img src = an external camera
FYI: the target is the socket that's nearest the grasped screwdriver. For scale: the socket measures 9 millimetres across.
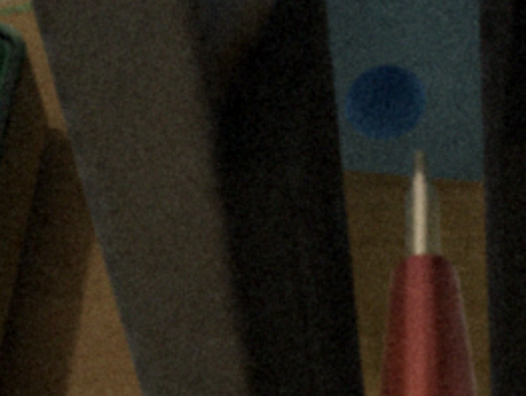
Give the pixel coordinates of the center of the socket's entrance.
(385, 103)
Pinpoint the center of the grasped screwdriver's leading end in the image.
(420, 146)
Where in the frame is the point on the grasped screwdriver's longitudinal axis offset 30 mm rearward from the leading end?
(426, 358)
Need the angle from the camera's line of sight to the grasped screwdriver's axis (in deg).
40°
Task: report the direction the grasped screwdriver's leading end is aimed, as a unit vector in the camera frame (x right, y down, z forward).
[0.06, -0.80, 0.60]
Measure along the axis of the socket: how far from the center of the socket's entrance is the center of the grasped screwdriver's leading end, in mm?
5.2 mm
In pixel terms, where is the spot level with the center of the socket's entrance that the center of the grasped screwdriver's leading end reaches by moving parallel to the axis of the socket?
(414, 122)
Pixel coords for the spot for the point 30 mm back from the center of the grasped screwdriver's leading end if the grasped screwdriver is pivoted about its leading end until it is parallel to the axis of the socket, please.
(458, 316)
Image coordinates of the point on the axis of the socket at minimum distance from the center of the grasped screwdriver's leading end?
(390, 127)
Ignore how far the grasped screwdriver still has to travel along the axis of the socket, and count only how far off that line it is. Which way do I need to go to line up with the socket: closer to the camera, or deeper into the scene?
Closer to the camera.
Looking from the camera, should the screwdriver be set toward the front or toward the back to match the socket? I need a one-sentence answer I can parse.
It should be set toward the front.
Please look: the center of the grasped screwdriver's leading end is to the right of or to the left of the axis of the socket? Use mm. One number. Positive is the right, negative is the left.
+2.7
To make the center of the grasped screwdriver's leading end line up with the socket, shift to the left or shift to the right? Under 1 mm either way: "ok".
left
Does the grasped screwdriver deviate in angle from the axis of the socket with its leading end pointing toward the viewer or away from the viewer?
toward
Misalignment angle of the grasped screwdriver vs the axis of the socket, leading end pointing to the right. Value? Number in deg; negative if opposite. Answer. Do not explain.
+7
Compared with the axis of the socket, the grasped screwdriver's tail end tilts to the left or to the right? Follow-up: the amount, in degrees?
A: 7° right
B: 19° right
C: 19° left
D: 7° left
D
